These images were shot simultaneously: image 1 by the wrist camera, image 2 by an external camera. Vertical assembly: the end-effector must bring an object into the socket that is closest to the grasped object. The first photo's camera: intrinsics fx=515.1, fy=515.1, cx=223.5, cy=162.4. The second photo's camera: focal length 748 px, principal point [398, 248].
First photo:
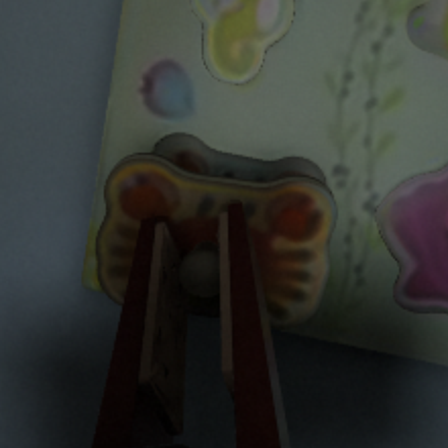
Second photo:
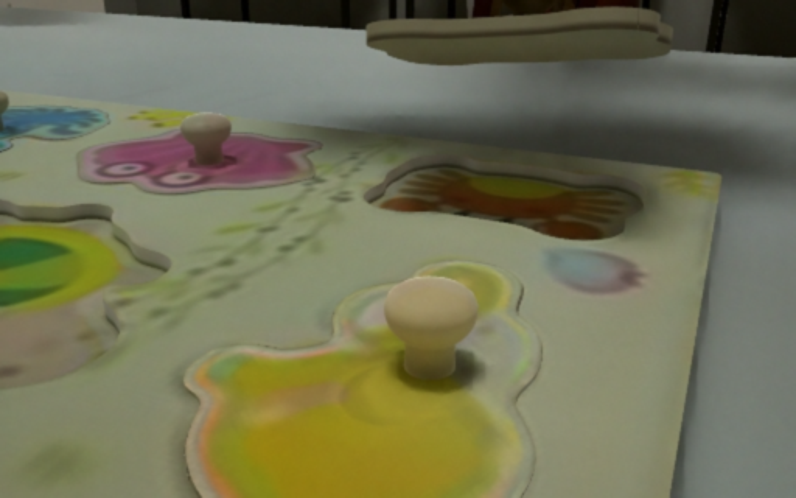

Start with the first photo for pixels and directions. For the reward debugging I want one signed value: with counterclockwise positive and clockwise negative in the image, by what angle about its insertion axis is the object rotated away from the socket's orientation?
3°
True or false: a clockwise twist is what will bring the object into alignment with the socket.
True
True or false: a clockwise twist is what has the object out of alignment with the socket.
False
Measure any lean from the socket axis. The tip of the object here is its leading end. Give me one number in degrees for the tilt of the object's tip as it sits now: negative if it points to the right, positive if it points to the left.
+3°
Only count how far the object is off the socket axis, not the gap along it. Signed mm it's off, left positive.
1.0 mm
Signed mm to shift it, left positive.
-1.0 mm
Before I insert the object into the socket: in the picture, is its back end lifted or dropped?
Dropped
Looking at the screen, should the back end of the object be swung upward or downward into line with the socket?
upward
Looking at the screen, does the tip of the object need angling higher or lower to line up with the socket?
Lower
